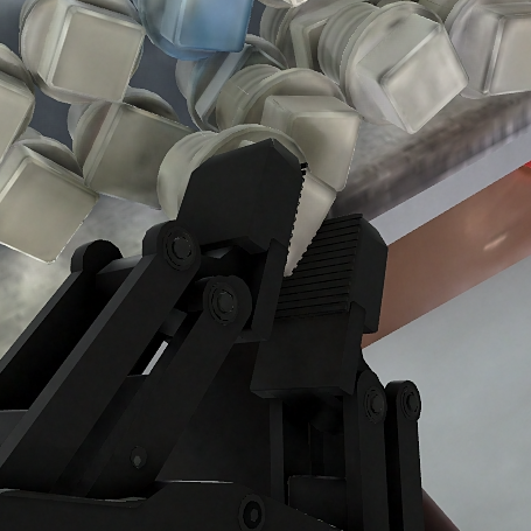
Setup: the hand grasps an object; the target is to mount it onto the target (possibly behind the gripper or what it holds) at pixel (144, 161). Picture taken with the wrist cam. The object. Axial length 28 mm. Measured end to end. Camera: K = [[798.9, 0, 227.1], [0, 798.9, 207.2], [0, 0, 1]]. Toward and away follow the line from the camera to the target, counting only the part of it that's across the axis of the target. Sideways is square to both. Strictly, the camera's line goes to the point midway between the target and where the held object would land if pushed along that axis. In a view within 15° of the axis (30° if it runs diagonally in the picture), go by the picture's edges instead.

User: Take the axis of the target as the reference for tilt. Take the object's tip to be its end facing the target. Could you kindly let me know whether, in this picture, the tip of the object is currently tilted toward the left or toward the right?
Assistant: The tip is tilted toward the left.
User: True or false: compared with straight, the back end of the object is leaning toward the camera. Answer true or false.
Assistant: true
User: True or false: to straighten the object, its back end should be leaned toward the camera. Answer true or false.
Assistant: false
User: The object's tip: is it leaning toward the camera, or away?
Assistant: away
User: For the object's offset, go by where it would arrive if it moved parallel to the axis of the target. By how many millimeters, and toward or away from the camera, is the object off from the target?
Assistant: 2.0 mm toward the camera.
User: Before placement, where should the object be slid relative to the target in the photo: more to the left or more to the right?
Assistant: It should be slid more to the left.
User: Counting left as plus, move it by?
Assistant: 5.6 mm
